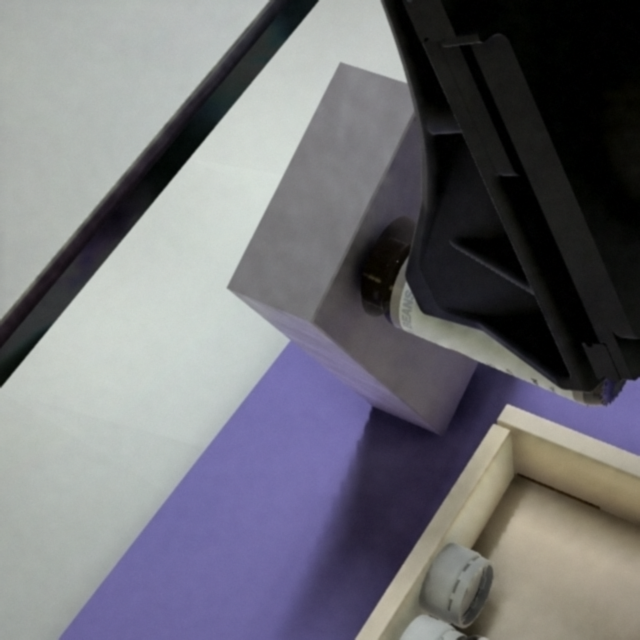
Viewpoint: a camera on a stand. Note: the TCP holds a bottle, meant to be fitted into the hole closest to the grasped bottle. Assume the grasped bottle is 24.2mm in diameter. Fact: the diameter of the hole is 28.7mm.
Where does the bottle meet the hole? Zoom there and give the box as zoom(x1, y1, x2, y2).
zoom(250, 150, 450, 350)
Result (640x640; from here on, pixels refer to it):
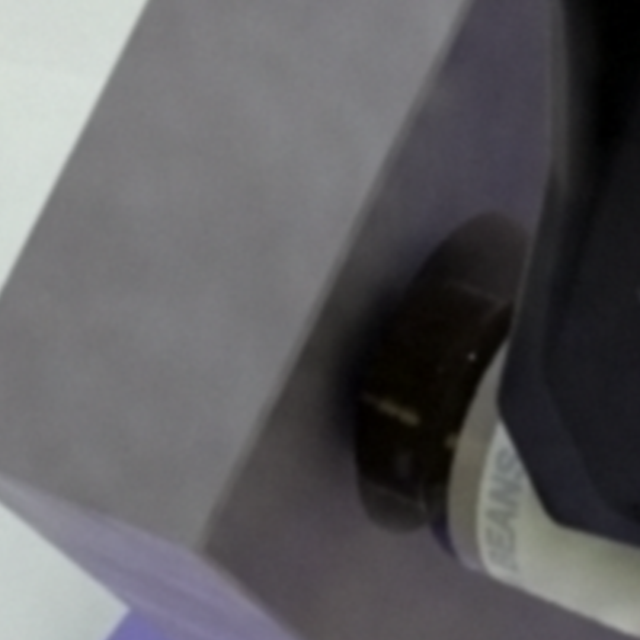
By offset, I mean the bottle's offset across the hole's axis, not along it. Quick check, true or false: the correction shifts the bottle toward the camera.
False
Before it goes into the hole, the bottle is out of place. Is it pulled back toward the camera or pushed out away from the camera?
Pulled back
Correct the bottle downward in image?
No
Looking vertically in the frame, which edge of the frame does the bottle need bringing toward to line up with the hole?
The top edge
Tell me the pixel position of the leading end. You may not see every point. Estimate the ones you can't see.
[415, 385]
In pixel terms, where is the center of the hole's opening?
[449, 373]
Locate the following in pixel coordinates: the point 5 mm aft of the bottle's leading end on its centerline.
[466, 405]
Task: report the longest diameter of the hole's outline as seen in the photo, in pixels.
340 px
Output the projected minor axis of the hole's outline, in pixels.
146 px
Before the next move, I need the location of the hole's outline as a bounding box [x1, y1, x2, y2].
[355, 211, 538, 534]
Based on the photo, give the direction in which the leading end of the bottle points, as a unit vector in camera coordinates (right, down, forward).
[-0.82, -0.35, 0.45]
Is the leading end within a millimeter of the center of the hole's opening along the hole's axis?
no
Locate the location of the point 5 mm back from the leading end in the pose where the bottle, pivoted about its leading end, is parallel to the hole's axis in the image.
[466, 405]
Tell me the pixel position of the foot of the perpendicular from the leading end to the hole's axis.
[478, 384]
